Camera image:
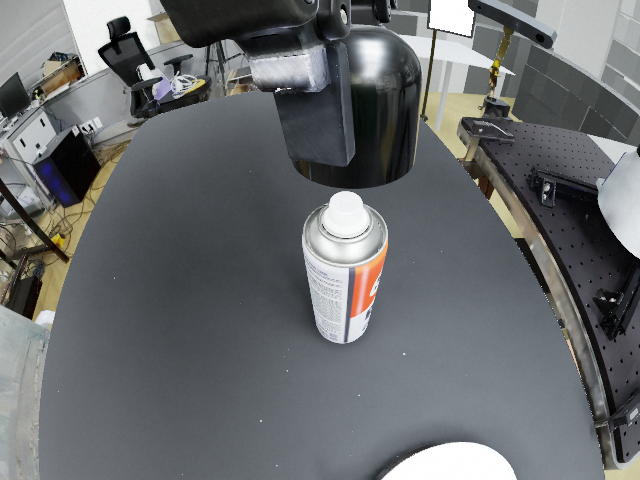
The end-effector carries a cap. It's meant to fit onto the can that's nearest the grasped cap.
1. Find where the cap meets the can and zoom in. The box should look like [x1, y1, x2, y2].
[210, 0, 540, 330]
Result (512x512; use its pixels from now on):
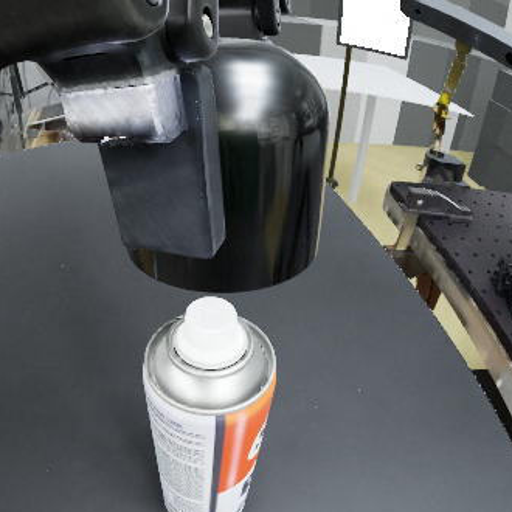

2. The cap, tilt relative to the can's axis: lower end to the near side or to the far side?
Near side

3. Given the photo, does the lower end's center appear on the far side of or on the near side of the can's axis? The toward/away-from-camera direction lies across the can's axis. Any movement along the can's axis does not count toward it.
Near side

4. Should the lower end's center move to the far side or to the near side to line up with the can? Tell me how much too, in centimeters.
Far side, 0.48 cm

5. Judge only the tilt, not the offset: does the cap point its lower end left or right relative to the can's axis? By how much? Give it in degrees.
Right, 2.1°
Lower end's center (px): [222, 234]
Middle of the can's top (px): [211, 312]
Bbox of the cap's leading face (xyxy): [126, 192, 318, 294]
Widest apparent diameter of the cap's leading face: 192 px
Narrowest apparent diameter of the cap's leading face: 101 px
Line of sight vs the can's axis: 45.8°
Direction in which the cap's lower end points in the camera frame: [0.08, 0.65, 0.76]
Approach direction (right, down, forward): [0.05, 0.61, 0.79]
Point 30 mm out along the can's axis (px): [212, 239]
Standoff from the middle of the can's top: 3.53 cm
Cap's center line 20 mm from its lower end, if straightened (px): [223, 168]
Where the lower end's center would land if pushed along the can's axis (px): [218, 323]
